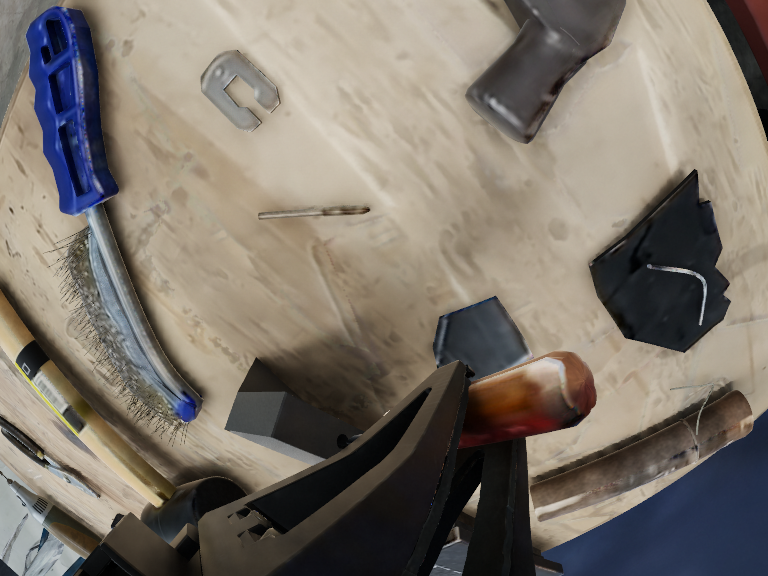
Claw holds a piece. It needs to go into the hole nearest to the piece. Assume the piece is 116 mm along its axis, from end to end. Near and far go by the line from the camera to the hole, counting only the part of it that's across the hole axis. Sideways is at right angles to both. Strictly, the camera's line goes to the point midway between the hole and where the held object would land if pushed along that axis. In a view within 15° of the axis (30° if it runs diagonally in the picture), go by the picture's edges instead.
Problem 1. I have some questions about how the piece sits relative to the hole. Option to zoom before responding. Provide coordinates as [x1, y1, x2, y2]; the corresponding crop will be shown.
[290, 400, 390, 500]
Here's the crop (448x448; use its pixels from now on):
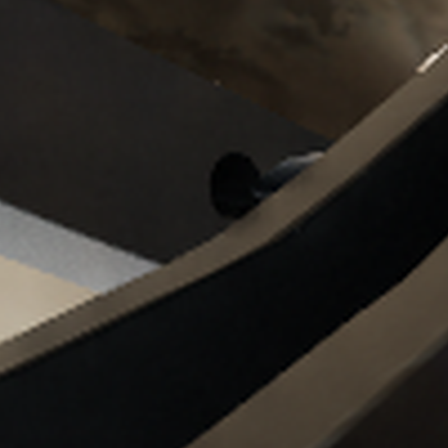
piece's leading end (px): (257, 187)
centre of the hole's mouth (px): (235, 187)
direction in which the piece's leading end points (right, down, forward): [-0.50, 0.41, 0.76]
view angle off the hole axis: 44 degrees
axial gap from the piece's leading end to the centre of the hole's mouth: 3.0 mm
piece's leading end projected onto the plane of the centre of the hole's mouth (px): (236, 186)
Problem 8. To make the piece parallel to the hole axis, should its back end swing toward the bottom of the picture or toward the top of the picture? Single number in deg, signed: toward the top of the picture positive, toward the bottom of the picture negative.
-6
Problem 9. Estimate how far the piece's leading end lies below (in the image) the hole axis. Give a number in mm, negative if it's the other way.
-0.1
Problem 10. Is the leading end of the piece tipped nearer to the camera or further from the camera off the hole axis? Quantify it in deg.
Unclear from this view: somewhere between 7 degrees further and 37 degrees further. I'd look again from closer, or from another side.
